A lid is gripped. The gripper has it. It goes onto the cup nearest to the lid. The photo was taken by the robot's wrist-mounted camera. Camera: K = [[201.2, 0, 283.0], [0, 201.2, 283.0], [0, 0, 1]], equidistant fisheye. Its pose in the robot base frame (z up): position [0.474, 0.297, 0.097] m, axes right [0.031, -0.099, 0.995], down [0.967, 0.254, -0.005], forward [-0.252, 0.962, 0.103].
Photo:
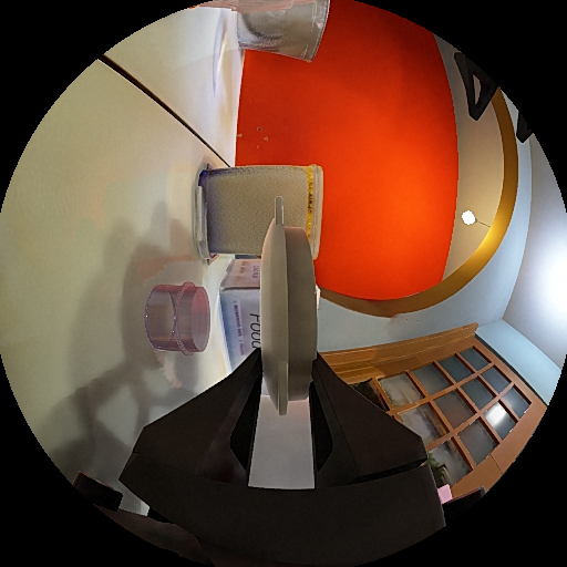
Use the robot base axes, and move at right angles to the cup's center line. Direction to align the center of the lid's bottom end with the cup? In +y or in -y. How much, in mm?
Can't tell exactly from this view: probably between 31 mm -y and 21 mm -y. I'd look again from closer, or from another side.
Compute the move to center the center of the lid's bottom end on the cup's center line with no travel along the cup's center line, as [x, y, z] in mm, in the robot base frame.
[6.0, -26.6, 0.0]
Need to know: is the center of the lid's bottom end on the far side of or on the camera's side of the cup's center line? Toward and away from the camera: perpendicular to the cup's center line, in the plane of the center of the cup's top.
Far side
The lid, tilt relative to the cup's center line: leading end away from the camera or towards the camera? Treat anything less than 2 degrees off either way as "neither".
Away
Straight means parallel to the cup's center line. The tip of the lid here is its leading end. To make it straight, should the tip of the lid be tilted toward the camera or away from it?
The tip should be tilted 3° toward the camera.
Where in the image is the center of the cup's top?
(202, 319)
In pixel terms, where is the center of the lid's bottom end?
(264, 314)
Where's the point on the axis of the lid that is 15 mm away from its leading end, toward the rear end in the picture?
(285, 314)
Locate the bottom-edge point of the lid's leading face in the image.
(266, 385)
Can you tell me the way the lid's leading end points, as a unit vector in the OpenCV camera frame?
[-1.00, 0.01, -0.05]
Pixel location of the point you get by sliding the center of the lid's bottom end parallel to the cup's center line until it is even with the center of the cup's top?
(212, 314)
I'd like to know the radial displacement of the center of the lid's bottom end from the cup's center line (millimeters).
27
